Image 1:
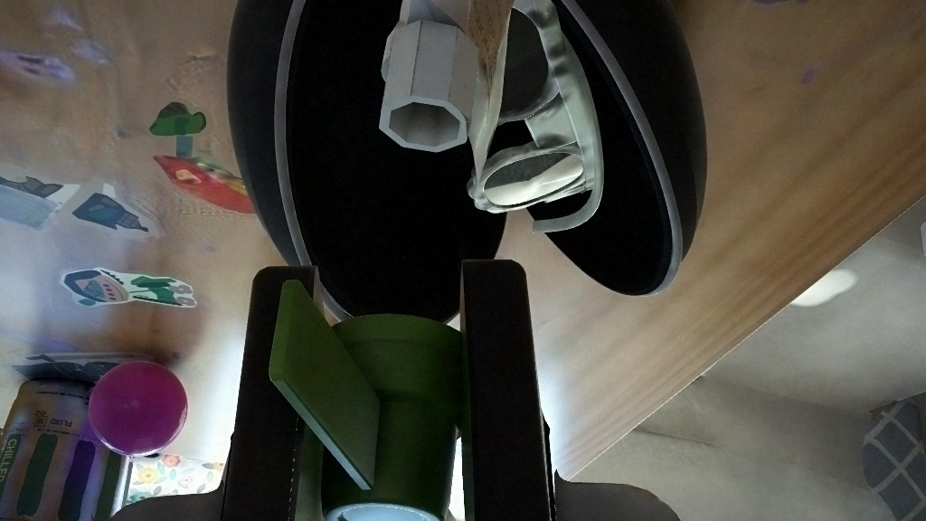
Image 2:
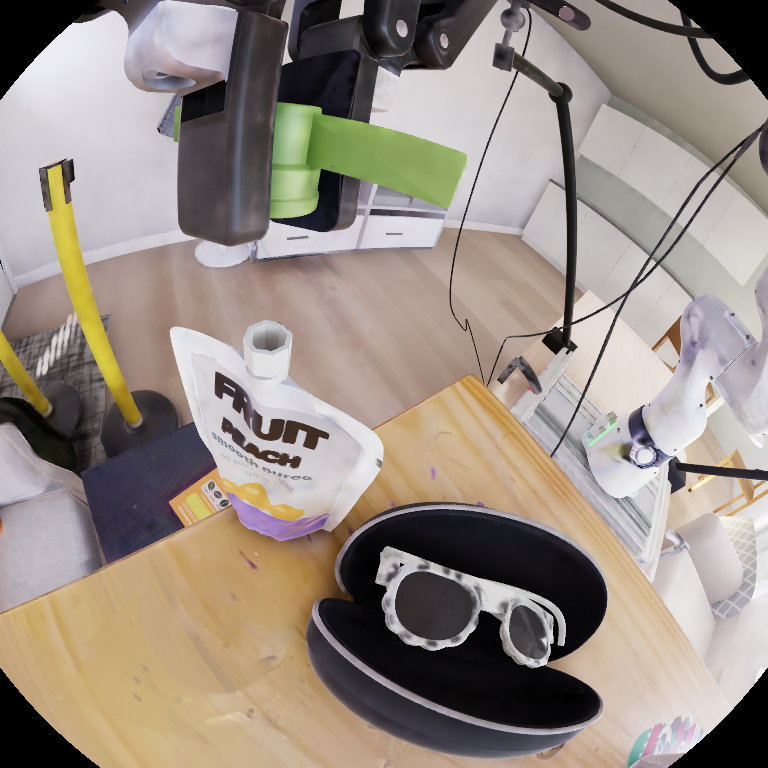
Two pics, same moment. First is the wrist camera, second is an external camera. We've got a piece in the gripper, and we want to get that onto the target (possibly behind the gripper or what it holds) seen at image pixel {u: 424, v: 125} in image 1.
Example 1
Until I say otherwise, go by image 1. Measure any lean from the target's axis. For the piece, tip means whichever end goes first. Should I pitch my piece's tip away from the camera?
No.
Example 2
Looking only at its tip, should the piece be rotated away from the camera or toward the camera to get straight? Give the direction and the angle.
Toward the camera, 4.0°
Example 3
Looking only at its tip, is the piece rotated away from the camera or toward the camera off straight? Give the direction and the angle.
Away from the camera, 4.0°
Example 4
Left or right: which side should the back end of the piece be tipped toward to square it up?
Left
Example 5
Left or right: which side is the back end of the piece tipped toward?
Right
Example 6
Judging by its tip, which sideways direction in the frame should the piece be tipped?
Right
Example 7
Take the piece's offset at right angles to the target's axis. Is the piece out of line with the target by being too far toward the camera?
Yes
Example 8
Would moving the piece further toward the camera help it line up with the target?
No
